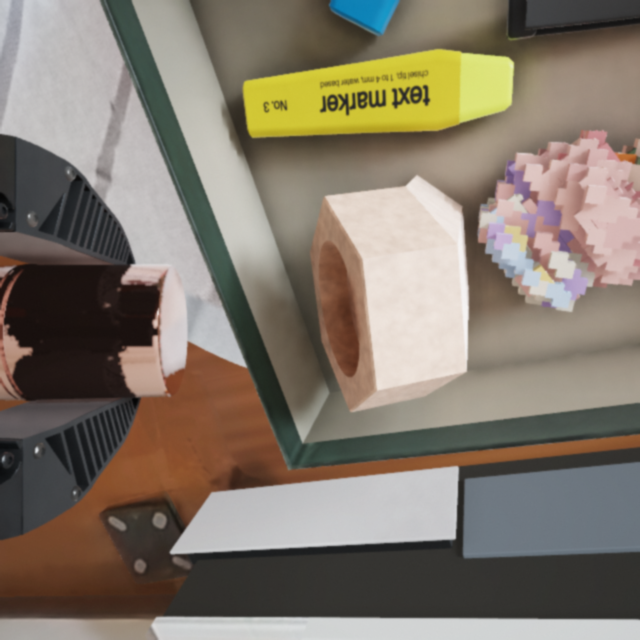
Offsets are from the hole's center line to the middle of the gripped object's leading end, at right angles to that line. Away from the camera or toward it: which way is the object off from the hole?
away

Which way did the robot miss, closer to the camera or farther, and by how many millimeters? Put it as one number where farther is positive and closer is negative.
+8 mm

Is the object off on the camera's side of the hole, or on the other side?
the other side

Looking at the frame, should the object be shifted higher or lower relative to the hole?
Lower

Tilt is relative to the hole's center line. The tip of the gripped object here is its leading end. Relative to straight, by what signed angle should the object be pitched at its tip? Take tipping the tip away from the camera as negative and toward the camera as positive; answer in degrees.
-7.6°

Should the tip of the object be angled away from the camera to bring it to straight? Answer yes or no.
yes

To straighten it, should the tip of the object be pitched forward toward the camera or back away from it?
The tip should be pitched back away from the camera.

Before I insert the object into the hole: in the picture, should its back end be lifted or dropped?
Dropped

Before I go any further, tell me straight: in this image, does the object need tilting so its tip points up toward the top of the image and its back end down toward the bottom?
Yes

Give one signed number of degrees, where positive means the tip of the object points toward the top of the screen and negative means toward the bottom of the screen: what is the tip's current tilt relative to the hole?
-9.1
